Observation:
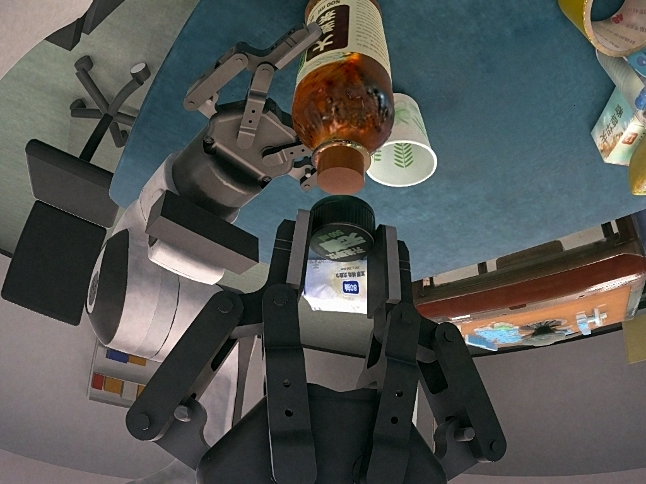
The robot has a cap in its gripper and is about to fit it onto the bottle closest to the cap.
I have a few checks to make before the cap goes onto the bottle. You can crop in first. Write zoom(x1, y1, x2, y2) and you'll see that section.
zoom(230, 140, 370, 280)
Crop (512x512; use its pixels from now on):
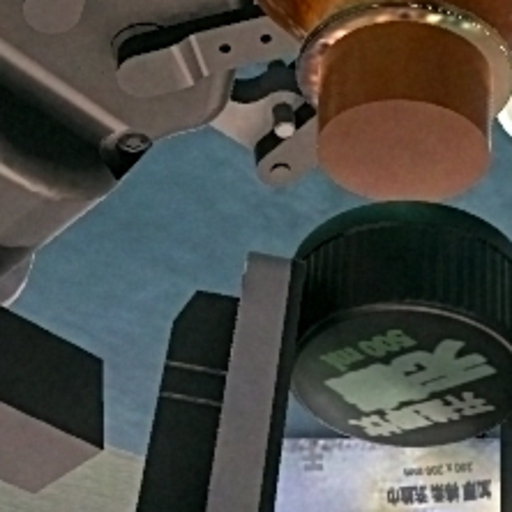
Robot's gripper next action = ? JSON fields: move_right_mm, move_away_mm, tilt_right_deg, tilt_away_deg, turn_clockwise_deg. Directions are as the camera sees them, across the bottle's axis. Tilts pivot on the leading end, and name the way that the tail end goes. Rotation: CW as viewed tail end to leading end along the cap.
{"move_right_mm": -2.0, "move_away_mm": 5.7, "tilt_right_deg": -1, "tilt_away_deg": 10, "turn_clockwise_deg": 0}
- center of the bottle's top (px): (402, 155)
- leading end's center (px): (409, 282)
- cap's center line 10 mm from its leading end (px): (406, 343)
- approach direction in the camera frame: [0.08, -0.90, 0.44]
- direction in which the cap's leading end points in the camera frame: [0.07, -0.80, 0.59]
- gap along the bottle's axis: 24.5 mm
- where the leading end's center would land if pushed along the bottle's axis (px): (418, 131)
